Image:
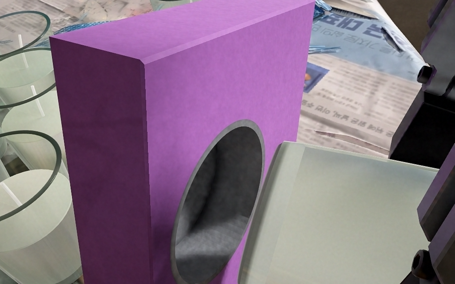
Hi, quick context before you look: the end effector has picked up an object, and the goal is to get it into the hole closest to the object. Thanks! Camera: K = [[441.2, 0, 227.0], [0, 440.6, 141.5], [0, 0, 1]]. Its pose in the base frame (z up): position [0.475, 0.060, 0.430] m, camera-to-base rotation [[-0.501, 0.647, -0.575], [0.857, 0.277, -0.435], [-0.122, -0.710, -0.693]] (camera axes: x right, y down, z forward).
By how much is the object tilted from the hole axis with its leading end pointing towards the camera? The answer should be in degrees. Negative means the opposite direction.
+15
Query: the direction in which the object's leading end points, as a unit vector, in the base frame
[0.19, -0.96, 0.18]
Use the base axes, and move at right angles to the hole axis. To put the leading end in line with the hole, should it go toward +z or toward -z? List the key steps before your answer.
Move toward the bottom of the picture ≈ 2.1 mm, along [0.85, 0.00, -0.52]
Move further from the camera ≈ 3.0 mm, along [-0.52, 0.00, -0.85]
z: 2.1 × -0.52 + 3.0 × -0.85 = -3.6 mm
=> -z
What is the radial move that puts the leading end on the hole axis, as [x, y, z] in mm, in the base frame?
[0.2, 0.0, -3.7]
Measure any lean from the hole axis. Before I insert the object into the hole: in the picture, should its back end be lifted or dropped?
Dropped
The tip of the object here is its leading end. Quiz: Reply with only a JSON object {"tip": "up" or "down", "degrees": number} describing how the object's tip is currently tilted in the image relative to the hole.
{"tip": "down", "degrees": 4}
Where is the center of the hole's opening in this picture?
(224, 205)
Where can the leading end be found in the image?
(259, 212)
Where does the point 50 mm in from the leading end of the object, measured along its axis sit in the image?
(405, 258)
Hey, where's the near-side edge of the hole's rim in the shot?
(188, 191)
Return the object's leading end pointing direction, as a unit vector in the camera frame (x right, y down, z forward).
[-0.94, -0.27, 0.18]
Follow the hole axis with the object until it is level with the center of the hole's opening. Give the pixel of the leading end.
(223, 198)
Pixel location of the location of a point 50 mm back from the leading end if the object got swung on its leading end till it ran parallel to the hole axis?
(408, 270)
